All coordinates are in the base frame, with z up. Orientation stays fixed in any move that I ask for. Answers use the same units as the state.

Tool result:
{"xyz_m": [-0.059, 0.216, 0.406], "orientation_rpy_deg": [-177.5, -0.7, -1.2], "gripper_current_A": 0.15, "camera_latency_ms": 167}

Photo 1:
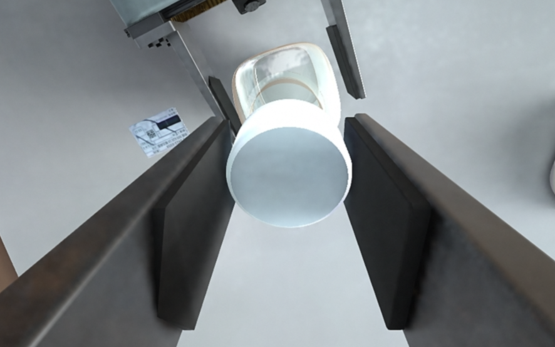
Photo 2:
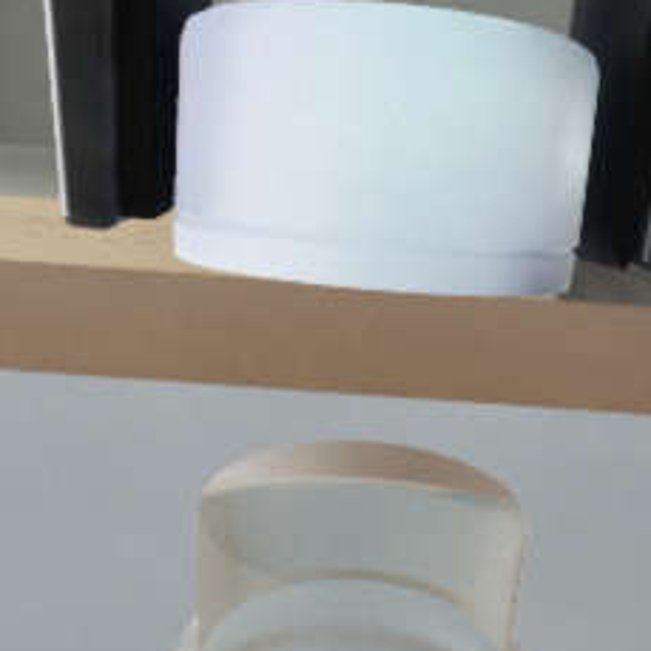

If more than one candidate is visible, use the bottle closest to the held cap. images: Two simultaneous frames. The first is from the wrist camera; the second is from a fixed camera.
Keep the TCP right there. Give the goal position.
[-0.059, 0.216, 0.406]
